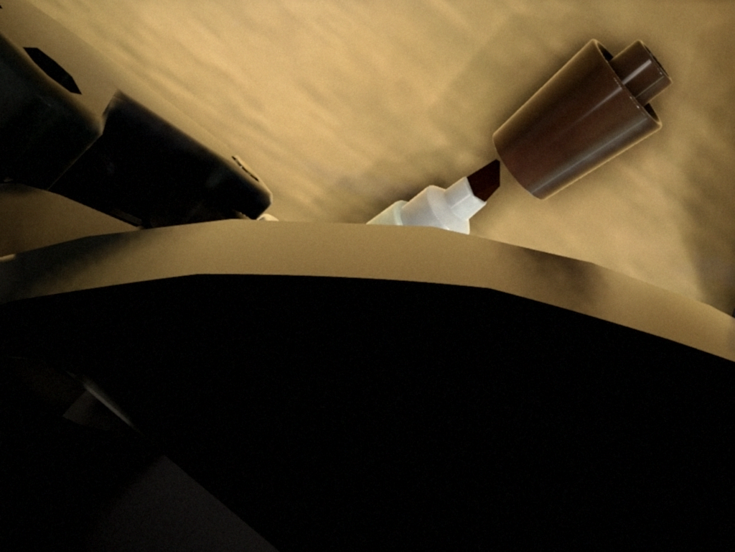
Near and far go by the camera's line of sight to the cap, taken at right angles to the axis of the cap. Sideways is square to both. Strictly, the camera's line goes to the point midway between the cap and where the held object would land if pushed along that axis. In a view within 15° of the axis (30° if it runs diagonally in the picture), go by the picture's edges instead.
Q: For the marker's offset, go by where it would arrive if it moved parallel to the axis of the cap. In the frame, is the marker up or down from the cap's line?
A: It's up from the line in the frame.

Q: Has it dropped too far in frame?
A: No

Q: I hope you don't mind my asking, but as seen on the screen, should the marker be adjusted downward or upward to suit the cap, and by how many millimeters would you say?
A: Downward, 2.0 mm
